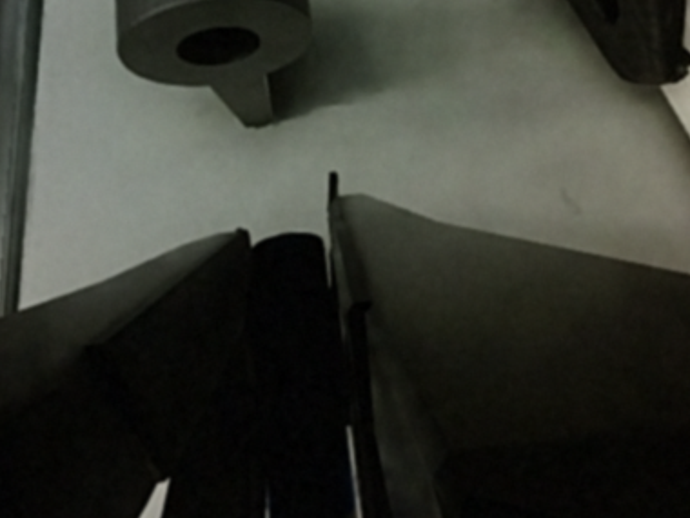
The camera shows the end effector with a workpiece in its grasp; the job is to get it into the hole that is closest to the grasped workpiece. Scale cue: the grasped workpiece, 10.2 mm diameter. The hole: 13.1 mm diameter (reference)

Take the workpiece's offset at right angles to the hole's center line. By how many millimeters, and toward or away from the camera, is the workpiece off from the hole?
4.3 mm away from the camera.
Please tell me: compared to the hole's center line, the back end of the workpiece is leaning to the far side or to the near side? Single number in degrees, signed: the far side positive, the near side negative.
-6
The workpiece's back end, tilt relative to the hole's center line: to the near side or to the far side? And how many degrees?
near side, 6°
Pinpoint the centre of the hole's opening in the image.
[218, 47]
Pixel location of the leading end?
[286, 234]
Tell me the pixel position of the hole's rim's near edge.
[215, 27]
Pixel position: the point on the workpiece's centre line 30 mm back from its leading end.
[312, 501]
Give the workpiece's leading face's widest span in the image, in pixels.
71 px
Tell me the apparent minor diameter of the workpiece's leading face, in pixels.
21 px
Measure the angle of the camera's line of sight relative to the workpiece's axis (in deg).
74°
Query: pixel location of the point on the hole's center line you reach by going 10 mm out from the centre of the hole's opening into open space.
[225, 106]
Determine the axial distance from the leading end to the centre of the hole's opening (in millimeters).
29.0 mm
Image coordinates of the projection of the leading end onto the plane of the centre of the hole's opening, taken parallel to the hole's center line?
[259, 53]
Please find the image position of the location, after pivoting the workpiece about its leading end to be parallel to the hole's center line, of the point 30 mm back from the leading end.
[326, 494]
